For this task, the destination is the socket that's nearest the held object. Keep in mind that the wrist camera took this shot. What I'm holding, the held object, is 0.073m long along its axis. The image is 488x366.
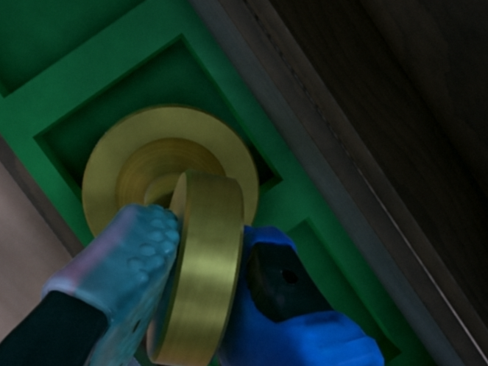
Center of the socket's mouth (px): (160, 159)
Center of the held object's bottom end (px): (171, 188)
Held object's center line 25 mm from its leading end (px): (177, 213)
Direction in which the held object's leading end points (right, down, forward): [-0.13, -0.17, 0.98]
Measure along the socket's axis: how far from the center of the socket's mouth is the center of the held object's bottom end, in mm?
Unclear when looking along the axis: about 2 to 19 mm. A look from the side would help.
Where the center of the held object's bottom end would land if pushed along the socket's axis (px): (170, 186)
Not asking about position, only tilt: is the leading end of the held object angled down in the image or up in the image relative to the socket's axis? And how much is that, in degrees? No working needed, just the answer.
4.9° up
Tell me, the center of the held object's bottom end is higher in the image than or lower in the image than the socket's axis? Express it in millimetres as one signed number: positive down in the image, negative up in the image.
+6.7
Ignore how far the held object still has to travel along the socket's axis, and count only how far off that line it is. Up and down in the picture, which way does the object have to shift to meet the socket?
Up
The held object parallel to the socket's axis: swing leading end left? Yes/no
No
